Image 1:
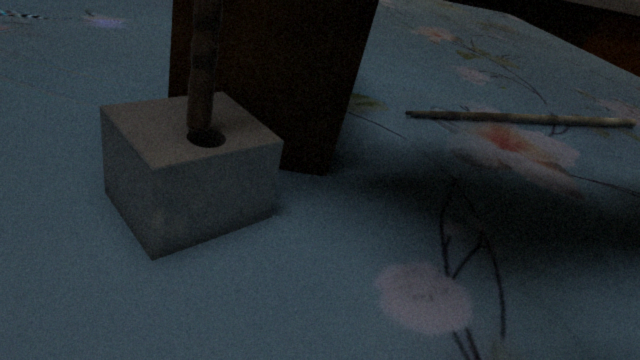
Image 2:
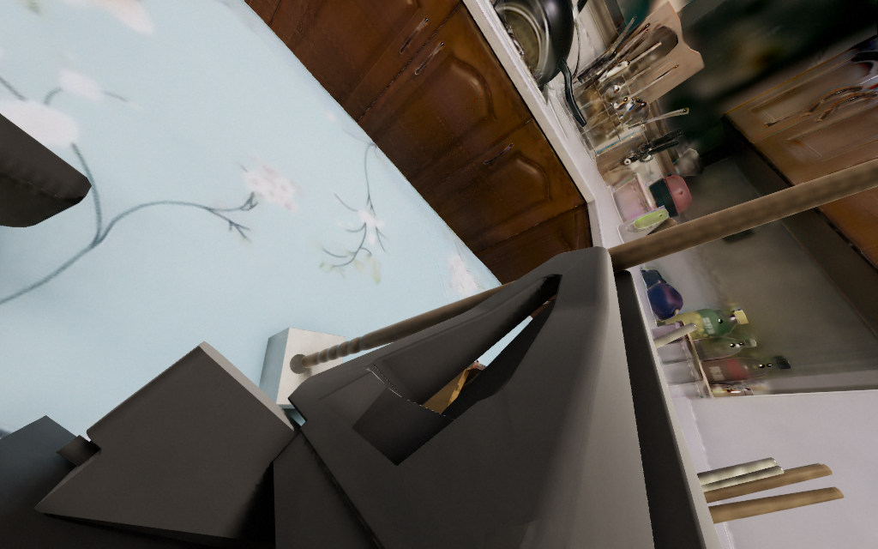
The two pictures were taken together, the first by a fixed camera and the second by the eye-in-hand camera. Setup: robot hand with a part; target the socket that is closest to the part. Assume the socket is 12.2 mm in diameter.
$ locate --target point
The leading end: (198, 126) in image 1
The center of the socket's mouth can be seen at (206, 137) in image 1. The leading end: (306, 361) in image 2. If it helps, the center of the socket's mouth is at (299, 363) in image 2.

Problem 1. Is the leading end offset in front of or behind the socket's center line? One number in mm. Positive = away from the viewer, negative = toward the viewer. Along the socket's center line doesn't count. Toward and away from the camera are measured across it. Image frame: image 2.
3.6

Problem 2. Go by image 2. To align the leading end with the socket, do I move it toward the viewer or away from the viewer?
toward

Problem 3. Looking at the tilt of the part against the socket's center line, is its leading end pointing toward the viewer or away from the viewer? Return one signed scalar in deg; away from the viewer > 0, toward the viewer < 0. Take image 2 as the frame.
1

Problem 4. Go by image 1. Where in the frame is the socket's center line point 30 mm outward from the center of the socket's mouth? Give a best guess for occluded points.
(214, 46)

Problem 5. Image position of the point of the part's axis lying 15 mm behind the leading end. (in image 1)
(201, 83)

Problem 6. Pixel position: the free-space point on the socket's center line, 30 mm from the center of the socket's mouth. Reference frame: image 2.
(322, 355)

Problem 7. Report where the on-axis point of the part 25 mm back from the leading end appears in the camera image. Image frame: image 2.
(326, 355)

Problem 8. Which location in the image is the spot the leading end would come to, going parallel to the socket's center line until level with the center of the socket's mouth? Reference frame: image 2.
(305, 362)

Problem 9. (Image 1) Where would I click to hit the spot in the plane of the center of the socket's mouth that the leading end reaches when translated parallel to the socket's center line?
(197, 133)

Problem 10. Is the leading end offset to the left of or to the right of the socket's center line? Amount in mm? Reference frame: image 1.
left, 2.8 mm

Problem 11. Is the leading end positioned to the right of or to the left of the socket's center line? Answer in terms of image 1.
left
